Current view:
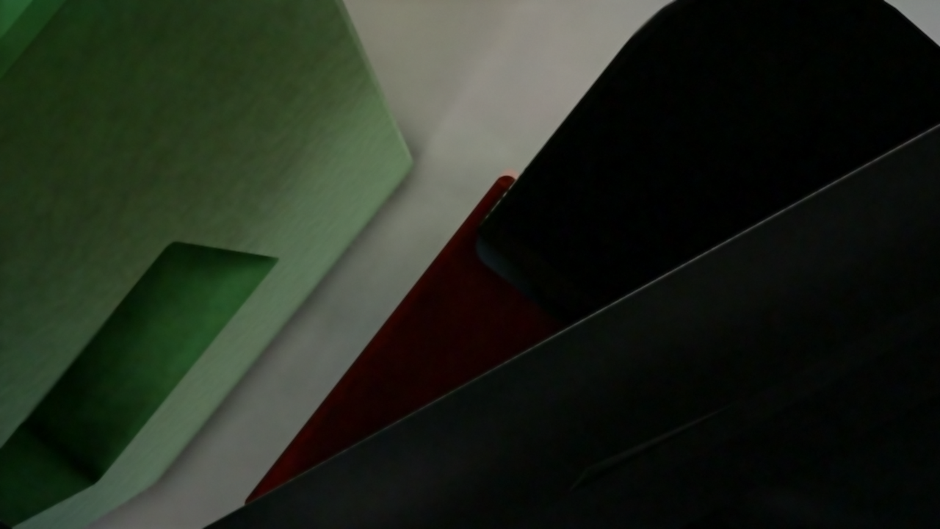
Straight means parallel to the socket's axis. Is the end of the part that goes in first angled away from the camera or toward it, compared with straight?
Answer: toward
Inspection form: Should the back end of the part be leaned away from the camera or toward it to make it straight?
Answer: The back end should be leaned 3° toward the camera.
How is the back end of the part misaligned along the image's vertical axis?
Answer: Tilted up
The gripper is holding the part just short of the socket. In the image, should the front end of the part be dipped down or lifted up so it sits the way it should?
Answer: up
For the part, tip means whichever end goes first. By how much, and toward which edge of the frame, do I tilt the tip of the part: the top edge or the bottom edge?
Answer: 2° toward the top edge
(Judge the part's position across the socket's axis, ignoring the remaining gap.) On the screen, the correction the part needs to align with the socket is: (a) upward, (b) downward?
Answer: (b) downward
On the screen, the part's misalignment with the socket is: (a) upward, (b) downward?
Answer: (a) upward
